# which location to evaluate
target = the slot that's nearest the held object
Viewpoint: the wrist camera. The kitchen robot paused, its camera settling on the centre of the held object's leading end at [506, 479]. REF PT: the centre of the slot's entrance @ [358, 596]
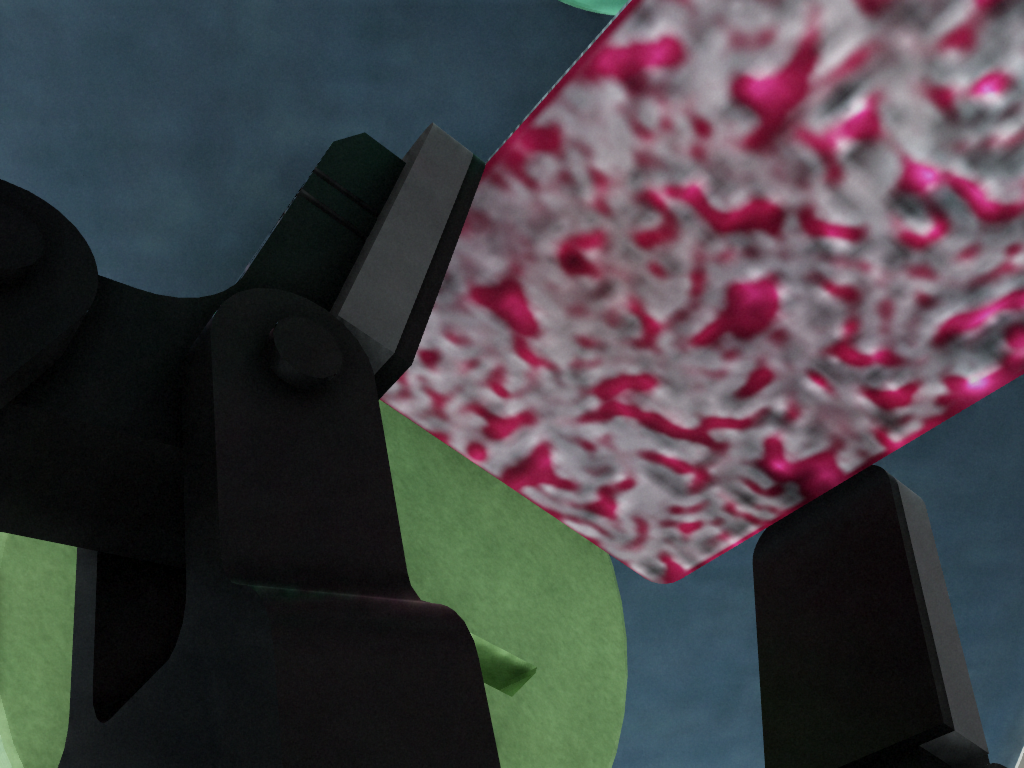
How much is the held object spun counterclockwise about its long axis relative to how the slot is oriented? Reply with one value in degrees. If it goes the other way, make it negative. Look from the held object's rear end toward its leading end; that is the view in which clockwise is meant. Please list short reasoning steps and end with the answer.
Across its leading end, its midline runs from [325, 358] to [664, 585]
Matched to the slot, that would run from [325, 359] to [664, 585]
So it's rolled about 0°
Final answer: 0
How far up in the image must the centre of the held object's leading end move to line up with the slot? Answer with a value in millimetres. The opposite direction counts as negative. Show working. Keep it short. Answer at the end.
Leading end at [506, 479], slot at [358, 596]
Gap along the axis ≈ 29.9 mm
Pushed straight in, it lands at [415, 552]
Its miss has a component of 54.3 px up in the image
Scale that way ≈ 6.22 px/mm
Offset = 54.3 / 6.22 = 8.7 mm
Final answer: -8.7
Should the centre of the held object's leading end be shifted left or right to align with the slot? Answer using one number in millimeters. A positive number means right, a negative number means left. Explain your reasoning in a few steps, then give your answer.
Leading end at [506, 479], slot at [358, 596]
Gap along the axis ≈ 29.9 mm
Pushed straight in, it lands at [415, 552]
Its miss has a component of 54.6 px right
Scale that way ≈ 6.13 px/mm
Offset = 54.6 / 6.13 = 8.9 mm
Final answer: -8.9
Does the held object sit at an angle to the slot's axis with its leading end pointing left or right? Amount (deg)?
9° left
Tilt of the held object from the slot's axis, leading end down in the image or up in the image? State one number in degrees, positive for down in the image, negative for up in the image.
+10
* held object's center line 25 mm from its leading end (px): [632, 377]
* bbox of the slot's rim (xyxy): [154, 492, 536, 690]
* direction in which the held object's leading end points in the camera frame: [-0.61, 0.55, 0.57]
